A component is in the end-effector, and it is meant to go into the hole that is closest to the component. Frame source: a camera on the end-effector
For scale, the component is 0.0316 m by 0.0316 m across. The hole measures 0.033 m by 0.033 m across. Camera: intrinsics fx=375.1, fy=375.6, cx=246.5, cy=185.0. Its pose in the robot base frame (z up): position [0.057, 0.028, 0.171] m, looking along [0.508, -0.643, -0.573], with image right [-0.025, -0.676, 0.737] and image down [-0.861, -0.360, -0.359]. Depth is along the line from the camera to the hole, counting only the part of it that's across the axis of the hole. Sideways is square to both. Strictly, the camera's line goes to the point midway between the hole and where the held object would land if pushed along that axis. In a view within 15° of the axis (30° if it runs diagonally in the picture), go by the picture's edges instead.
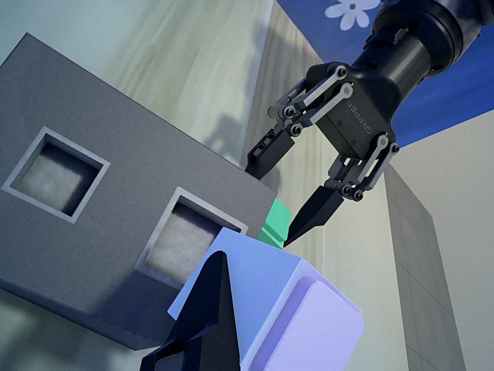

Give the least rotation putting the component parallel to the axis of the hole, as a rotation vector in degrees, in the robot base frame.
[-10, 7, -7]

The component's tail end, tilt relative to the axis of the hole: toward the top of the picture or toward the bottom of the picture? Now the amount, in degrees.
down, 7 degrees

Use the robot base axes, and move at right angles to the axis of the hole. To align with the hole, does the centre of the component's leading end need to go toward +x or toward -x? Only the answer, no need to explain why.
+x

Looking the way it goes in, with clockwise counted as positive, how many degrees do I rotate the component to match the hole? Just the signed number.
-6

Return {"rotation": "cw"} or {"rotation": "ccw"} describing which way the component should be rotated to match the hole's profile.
{"rotation": "ccw"}

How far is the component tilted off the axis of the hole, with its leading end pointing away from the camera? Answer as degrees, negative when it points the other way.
-12

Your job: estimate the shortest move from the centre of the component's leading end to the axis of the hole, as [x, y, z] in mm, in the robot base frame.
[11.0, 3.0, 4.0]
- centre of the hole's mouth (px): (195, 246)
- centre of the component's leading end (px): (228, 289)
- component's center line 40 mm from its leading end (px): (310, 343)
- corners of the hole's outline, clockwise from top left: (180, 194), (241, 229), (210, 297), (142, 265)
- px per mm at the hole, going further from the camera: 2.2
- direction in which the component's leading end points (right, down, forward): [-0.56, -0.11, 0.82]
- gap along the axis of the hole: 0.0376 m
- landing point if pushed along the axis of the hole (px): (193, 274)
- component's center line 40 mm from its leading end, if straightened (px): (292, 317)
